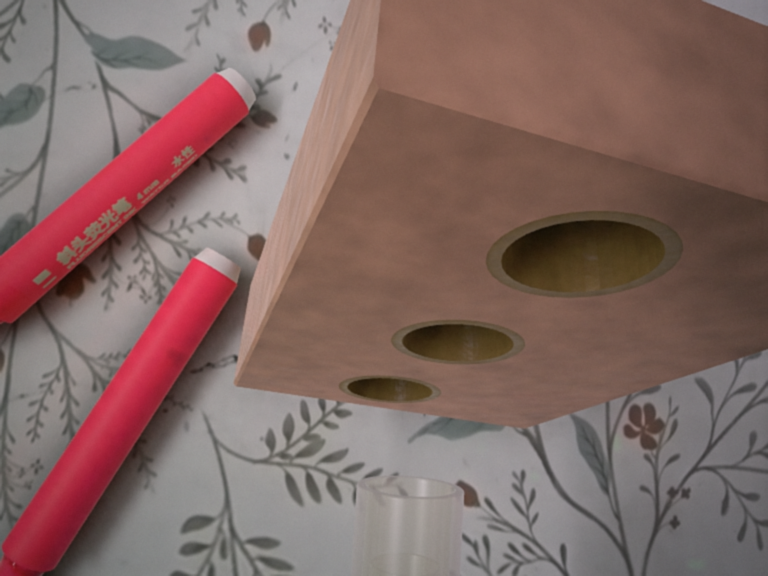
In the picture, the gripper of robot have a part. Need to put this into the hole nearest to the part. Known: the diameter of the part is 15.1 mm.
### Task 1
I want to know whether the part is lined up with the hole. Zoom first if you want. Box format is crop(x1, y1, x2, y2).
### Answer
crop(190, 176, 590, 576)
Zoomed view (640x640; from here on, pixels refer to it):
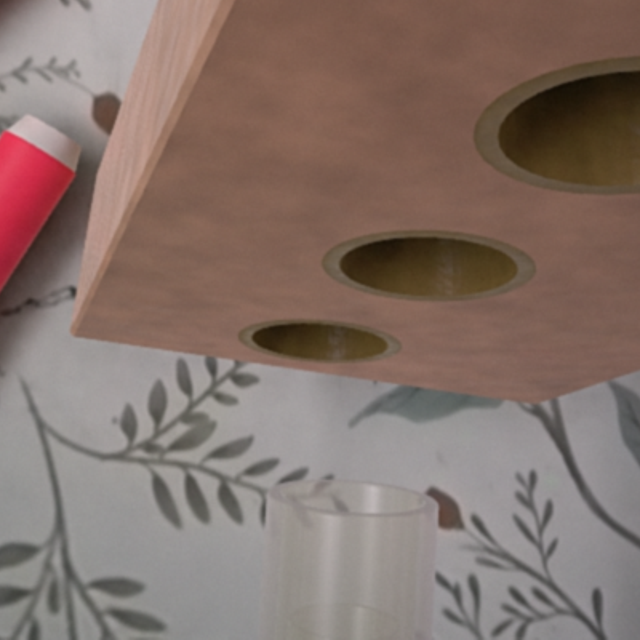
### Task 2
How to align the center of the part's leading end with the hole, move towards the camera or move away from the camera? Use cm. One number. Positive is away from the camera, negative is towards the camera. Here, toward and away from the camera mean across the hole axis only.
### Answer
0.59
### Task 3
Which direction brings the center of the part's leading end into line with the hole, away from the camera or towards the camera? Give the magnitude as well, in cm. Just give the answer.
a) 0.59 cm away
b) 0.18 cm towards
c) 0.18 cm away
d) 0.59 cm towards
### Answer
a
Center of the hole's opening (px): (427, 269)
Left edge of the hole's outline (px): (339, 265)
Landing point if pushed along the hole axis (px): (364, 246)
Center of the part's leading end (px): (352, 496)
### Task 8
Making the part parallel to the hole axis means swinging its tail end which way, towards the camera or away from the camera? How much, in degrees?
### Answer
18° towards
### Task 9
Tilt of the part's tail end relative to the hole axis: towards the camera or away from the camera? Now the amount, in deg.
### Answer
18° away
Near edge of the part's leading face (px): (347, 515)
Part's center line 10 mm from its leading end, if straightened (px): (346, 620)
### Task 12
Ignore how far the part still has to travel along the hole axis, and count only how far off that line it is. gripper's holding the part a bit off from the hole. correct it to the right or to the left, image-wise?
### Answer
to the right
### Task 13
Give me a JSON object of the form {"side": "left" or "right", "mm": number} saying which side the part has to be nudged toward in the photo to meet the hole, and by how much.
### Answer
{"side": "right", "mm": 6.4}
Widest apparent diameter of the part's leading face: 171 px
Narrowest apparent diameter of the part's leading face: 36 px
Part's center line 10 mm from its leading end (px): (346, 614)
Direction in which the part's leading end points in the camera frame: [0.06, -0.99, 0.11]
